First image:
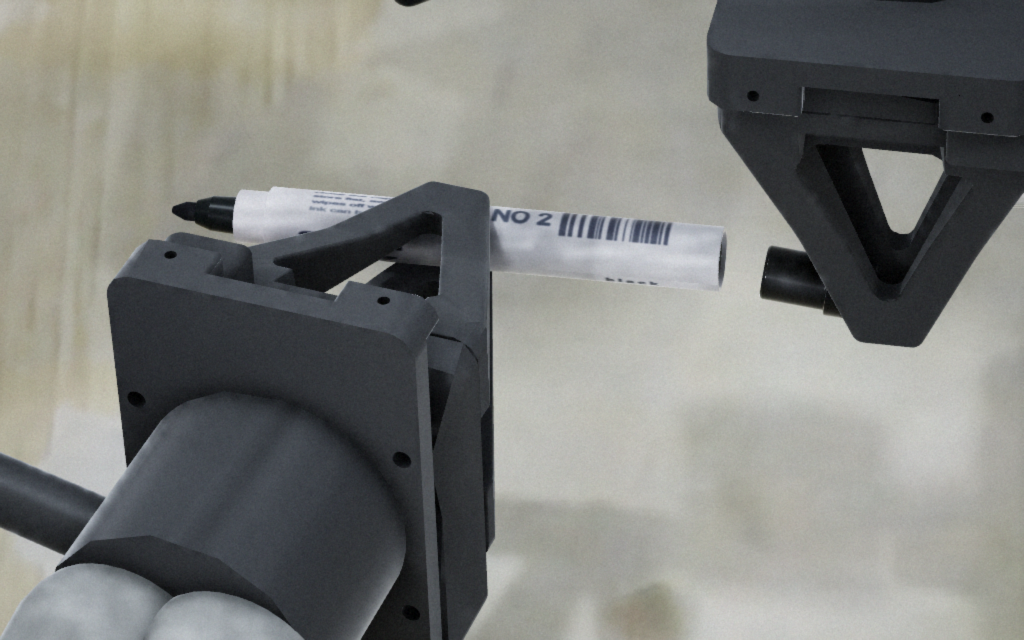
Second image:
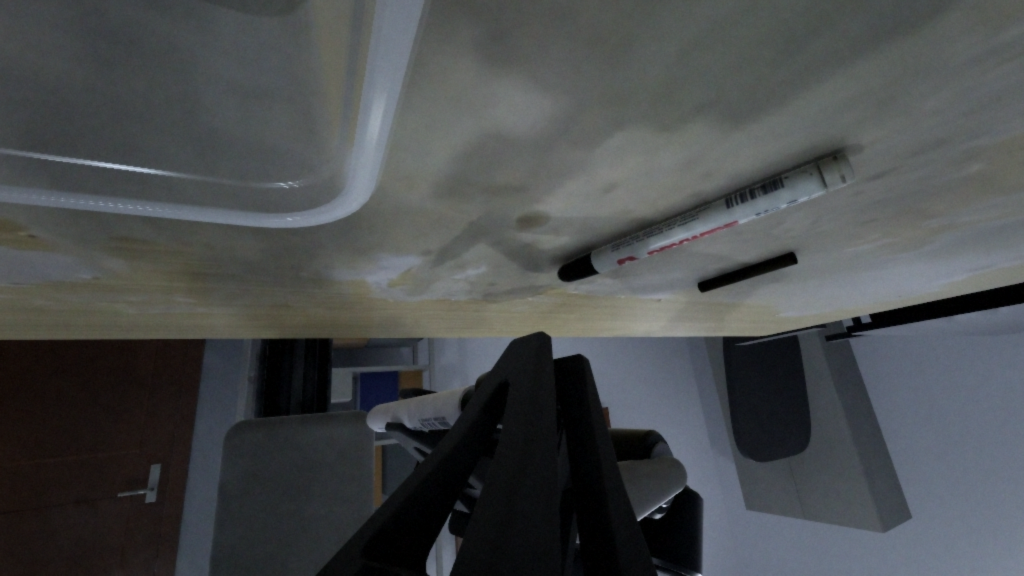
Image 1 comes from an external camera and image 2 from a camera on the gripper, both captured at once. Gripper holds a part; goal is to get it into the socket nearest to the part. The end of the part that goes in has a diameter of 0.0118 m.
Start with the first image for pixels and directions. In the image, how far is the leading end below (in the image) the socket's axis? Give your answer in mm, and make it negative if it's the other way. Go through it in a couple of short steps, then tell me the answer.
Leading end at (763, 271), socket at (722, 259)
Gap along the axis ≈ 8.7 mm
Pushed straight in, it lands at (723, 267)
Its miss has a component of 8.3 px down in the image
Scale that way ≈ 4.65 px/mm
Offset = 8.3 / 4.65 = 1.8 mm
Final answer: 1.8
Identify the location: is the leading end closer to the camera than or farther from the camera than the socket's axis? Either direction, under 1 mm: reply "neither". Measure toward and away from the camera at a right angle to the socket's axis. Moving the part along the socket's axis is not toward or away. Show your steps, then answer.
The first image: leading end at (763, 271), socket at (722, 259)
The second image: leading end at (488, 390), socket at (476, 405)
Let g be the gap along the axis, d the offset away from the first image's camera, and s the offset downward in the first image
s ≈ 1.8 mm
In the first image it looks 9.1 mm out along the axis: 0.99 g + 0.11 d = 9.1
In the second image it looks -4.2 mm across the axis (down is positive): -0.9 d - 0.43 s = -4.2
Solving: g = 8.8 mm, d = 3.8 mm
Final answer: farther
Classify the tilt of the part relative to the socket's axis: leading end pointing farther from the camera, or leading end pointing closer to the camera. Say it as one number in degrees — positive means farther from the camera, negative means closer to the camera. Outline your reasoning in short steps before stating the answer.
If it were straight, the part would be seen about 84° from end-on
It's seen about 88° from end-on
Its back end leans 88 - 84 = 4° farther from the camera, so its leading end points closer to the camera
Final answer: -4
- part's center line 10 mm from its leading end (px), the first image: (809, 279)
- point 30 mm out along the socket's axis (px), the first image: (861, 272)
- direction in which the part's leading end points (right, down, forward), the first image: [-0.98, -0.18, 0.09]
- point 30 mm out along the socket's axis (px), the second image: (530, 398)
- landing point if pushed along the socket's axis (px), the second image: (475, 393)
